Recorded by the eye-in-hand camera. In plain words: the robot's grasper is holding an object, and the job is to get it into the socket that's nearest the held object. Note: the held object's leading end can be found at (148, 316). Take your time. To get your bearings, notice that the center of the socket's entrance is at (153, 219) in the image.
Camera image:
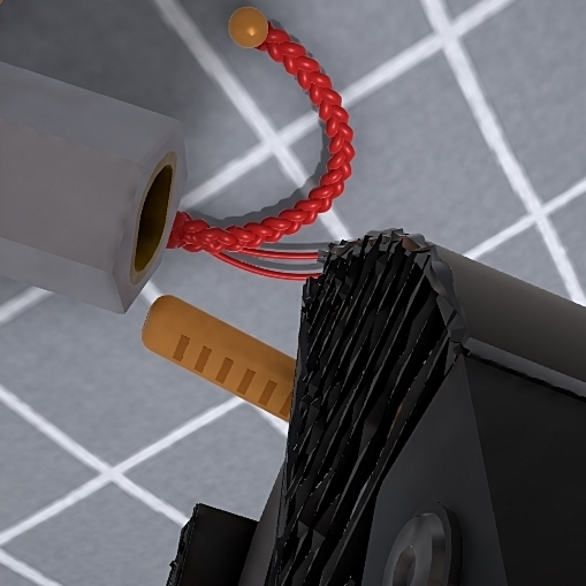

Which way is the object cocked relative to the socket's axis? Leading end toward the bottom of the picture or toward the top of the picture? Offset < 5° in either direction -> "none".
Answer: up

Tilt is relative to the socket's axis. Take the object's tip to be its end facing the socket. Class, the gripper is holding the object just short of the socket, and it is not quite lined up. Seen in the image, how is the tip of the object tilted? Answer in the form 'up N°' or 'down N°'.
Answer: up 10°

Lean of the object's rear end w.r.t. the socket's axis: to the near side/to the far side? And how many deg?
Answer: 2° to the far side

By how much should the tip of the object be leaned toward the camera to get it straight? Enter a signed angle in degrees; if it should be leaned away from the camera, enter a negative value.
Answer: -2°

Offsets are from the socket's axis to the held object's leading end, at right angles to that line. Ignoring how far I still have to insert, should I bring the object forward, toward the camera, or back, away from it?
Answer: I should bring it forward.

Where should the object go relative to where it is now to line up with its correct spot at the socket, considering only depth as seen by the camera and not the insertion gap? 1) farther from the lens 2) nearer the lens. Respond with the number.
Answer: 2

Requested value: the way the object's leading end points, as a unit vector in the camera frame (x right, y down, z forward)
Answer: [-0.88, -0.47, -0.04]

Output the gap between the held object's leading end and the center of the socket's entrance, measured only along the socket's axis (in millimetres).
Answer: 2.2

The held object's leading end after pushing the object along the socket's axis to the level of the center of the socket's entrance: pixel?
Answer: (128, 309)

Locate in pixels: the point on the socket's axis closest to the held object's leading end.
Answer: (173, 226)

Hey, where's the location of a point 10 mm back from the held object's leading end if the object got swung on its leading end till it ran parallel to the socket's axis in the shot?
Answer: (235, 344)
